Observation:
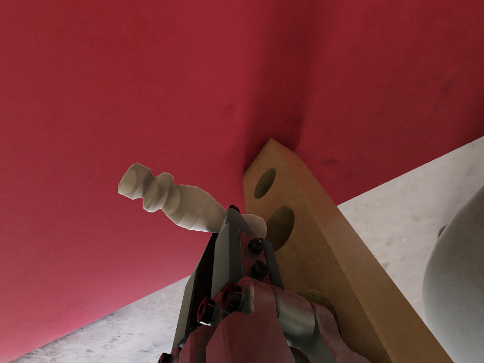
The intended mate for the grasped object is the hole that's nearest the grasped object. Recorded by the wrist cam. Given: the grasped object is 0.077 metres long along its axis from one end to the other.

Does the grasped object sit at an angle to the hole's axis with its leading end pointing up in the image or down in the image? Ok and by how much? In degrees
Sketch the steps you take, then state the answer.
Leading end at (256, 238)
50 mm back along its center line: (177, 198)
If it were straight, that would be at (176, 200)
The difference has a component of 2.2 px up in the image
At about 2.0 px/mm, that's 2.2 / 2.0 = 1.1 mm
Its tail end leans asin(1.1 / 50) = 1° that way, so its leading end points down in the image
Answer: 1° down

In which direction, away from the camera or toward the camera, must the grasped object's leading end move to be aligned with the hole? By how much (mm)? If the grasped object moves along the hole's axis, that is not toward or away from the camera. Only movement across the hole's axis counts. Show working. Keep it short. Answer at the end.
Leading end at (256, 238), hole at (277, 228)
Gap along the axis ≈ 8.5 mm
Pushed straight in, it lands at (268, 243)
Its miss has a component of 2.2 px away from the camera
Scale that way ≈ 0.93 px/mm
Offset = 2.2 / 0.93 = 2.4 mm
Answer: 2.4 mm toward

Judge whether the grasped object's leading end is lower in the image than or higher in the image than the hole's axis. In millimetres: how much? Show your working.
Leading end at (256, 238), hole at (277, 228)
Gap along the axis ≈ 8.5 mm
Pushed straight in, it lands at (268, 243)
Its miss has a component of 17.9 px down in the image
Scale that way ≈ 1.75 px/mm
Offset = 17.9 / 1.75 = 10.2 mm
Answer: 10.2 mm lower
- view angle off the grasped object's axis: 62°
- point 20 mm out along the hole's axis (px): (248, 214)
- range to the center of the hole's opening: 12.6 cm
